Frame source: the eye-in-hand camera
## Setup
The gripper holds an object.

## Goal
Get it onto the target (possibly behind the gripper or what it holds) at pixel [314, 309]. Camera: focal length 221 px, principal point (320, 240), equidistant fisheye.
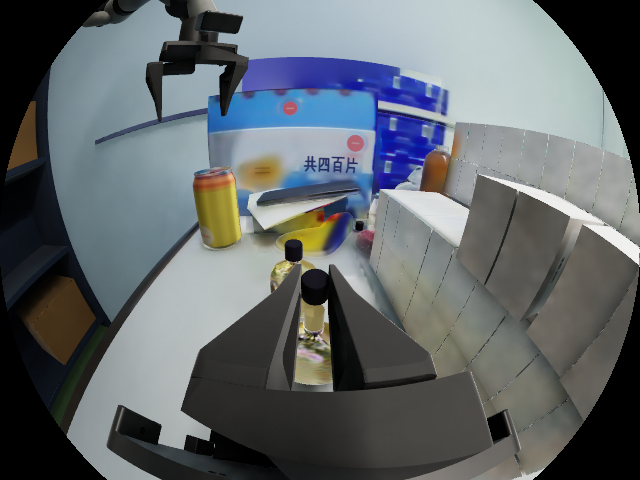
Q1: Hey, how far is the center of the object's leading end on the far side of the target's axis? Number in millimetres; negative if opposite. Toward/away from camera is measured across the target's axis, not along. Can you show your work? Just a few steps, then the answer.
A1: Lower end at (315, 294), target at (314, 309)
Gap along the axis ≈ 5.3 mm
Pushed straight on, it lands at (314, 301)
Its miss has a component of 7.8 px away from the camera
Scale that way ≈ 1.26 px/mm
Offset = 7.8 / 1.26 = 6.2 mm
Answer: 6.2
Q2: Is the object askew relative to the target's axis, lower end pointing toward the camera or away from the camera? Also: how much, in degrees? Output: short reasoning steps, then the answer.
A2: Lower end at (315, 294)
10 mm back along its center line: (315, 283)
If it were straight, that would be at (315, 280)
The difference has a component of 2.6 px toward the camera
At about 1.19 px/mm, that's 2.6 / 1.19 = 2.2 mm
Its upper end leans asin(2.2 / 10) = 13° that way, so its lower end points away from the camera
Answer: Away, 13°
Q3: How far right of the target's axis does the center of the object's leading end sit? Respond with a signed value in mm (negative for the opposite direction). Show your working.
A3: Lower end at (315, 294), target at (314, 309)
Gap along the axis ≈ 5.3 mm
Pushed straight on, it lands at (314, 301)
Its miss has a component of 0.5 px right
Scale that way ≈ 1.82 px/mm
Offset = 0.5 / 1.82 = 0.3 mm
Answer: 0.3
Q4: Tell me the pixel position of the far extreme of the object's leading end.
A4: (315, 283)
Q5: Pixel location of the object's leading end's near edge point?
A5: (314, 306)
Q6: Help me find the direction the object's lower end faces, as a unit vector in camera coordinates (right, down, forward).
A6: [-0.03, 0.77, 0.64]
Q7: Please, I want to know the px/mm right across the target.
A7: 1.9
